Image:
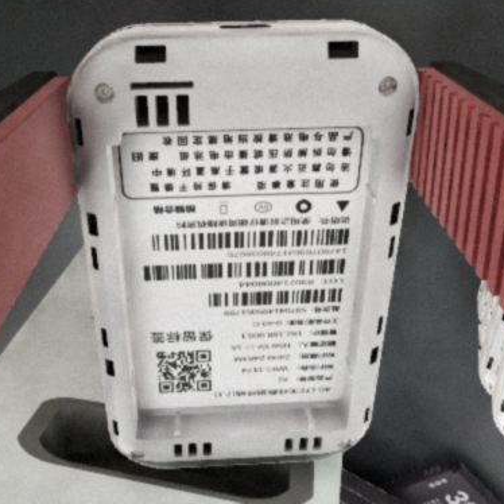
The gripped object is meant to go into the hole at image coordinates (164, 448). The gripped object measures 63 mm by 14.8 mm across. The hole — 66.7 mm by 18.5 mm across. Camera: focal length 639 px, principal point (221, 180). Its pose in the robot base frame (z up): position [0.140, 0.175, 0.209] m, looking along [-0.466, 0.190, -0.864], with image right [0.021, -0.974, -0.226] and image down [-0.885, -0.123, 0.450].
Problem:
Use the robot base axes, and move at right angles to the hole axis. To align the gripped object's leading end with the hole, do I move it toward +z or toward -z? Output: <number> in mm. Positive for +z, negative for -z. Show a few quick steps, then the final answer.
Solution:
Move to the right ≈ -19.3 mm, along [0.02, -0.96, -0.26]
Move away from the viewer ≈ 3.6 mm, along [0.00, 0.26, -0.96]
z: -19.3 × -0.26 + 3.6 × -0.96 = 1.6 mm
=> 1.6
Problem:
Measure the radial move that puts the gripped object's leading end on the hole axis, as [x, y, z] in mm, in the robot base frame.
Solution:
[-0.3, 19.6, 1.6]
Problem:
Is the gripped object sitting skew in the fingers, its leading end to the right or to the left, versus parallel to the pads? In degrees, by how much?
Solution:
Left, 1 degree
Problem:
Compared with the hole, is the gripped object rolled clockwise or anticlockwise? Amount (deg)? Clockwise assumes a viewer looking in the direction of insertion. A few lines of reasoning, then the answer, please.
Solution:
Across its leading end, its midline runs from (147, 455) to (330, 445)
Matched to the hole, that would run from (151, 433) to (332, 467)
So it's rolled about 16° anticlockwise
=> Anticlockwise, 16 degrees
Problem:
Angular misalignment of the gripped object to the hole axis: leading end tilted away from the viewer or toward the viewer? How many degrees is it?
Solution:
Away, 1 degree
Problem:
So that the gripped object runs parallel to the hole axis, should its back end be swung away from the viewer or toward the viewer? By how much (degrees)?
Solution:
Away, 1 degree
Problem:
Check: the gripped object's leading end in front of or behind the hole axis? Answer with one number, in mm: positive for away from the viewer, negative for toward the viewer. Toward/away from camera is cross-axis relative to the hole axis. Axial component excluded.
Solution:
-3.6
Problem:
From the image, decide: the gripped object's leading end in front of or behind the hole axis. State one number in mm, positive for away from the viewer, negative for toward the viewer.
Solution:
-3.6
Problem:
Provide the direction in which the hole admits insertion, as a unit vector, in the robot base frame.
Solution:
[-1.00, -0.02, 0.00]
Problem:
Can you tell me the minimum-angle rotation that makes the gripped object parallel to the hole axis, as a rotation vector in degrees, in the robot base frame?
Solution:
[0, 1, 0]
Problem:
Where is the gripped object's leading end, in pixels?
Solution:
(239, 450)
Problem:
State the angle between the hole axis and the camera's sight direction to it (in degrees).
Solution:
40 degrees
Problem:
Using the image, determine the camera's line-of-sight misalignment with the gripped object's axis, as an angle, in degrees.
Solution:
38 degrees
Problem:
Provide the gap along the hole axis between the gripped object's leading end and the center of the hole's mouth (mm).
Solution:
2.9 mm
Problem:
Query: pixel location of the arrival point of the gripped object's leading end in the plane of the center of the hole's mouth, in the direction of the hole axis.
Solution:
(239, 458)
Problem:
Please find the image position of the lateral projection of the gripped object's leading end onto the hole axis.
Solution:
(163, 440)
